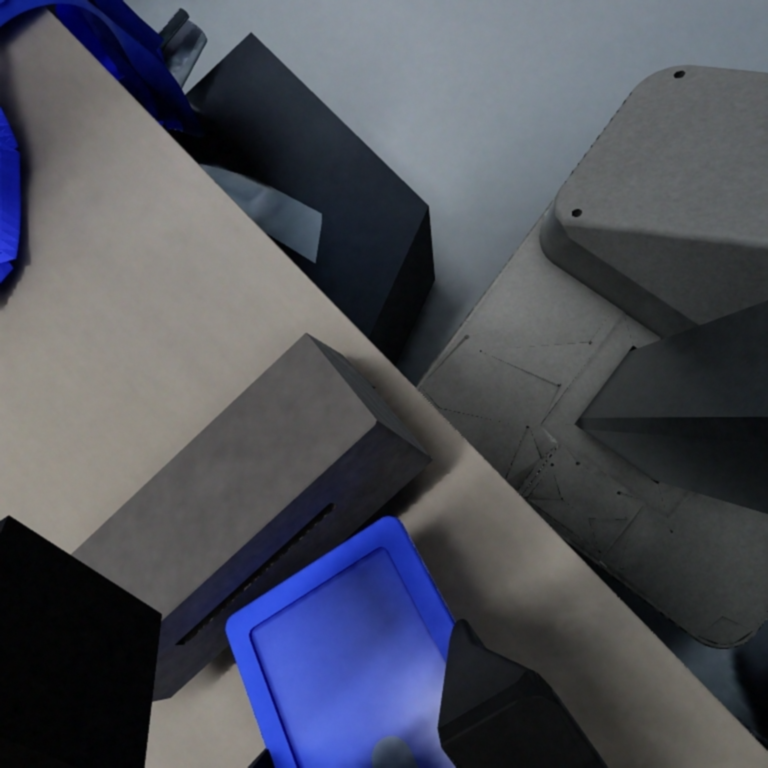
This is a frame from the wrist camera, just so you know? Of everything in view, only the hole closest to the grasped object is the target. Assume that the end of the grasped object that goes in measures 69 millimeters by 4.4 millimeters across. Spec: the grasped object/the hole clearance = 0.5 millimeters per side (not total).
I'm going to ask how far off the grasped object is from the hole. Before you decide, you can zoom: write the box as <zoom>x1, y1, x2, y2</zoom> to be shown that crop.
<zoom>80, 318, 530, 768</zoom>
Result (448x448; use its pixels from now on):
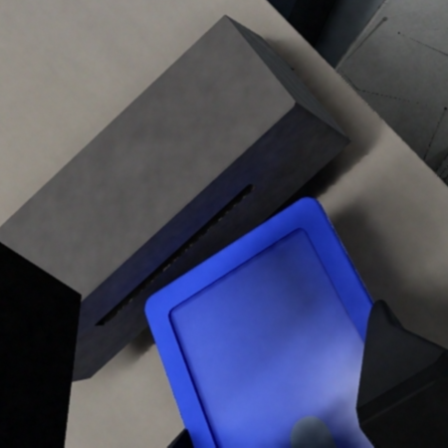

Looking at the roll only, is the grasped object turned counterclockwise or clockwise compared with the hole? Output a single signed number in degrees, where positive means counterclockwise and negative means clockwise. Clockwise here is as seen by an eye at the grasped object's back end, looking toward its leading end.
-1

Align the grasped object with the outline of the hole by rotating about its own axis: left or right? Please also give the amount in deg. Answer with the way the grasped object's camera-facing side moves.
Left, 1°

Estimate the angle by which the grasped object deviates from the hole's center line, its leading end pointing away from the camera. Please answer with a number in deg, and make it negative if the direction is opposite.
-6

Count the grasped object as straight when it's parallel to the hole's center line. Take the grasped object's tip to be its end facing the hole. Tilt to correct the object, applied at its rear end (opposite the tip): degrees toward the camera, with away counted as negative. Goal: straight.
6°

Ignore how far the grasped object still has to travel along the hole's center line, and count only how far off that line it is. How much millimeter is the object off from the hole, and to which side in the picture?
15.2 mm to the right

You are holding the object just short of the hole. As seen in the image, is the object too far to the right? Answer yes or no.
Yes

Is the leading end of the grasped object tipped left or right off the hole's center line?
Right

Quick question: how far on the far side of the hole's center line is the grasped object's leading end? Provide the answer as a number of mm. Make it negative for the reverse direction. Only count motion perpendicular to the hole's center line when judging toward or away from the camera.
0.0

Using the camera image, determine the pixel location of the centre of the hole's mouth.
(175, 256)

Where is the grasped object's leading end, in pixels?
(226, 247)

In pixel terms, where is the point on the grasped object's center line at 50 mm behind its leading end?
(296, 405)

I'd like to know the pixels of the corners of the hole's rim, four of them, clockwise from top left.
(93, 326), (249, 183), (257, 186), (105, 324)

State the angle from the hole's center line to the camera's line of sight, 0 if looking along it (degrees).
68°

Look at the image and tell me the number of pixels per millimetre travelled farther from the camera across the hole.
1.2

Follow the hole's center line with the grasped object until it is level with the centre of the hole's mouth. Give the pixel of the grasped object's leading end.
(215, 229)

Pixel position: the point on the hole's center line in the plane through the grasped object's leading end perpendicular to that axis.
(185, 275)
